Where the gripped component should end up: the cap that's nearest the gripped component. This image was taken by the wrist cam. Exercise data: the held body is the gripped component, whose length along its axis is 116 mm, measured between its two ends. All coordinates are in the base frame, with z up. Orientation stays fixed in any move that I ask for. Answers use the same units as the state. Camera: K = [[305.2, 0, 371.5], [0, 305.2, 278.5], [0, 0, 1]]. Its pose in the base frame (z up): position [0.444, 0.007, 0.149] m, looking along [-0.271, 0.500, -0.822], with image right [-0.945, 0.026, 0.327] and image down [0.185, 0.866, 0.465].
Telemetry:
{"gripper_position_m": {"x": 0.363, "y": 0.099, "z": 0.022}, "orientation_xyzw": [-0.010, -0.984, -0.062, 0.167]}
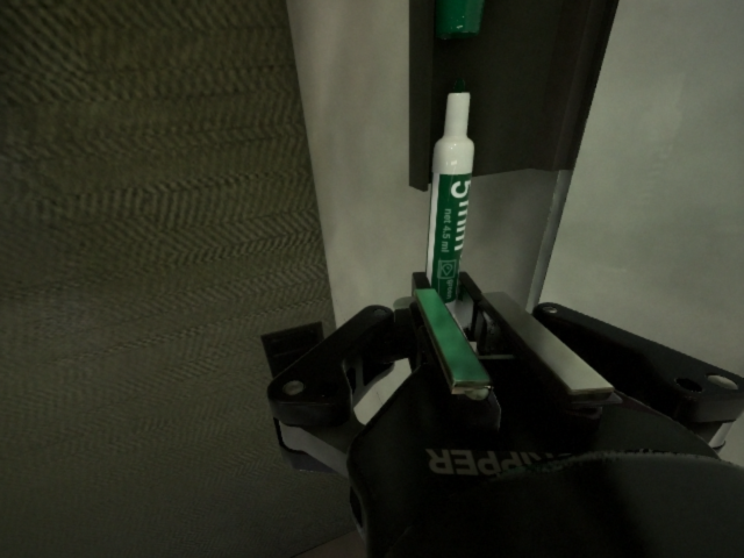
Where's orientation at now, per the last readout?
[-0.010, -0.984, -0.062, 0.167]
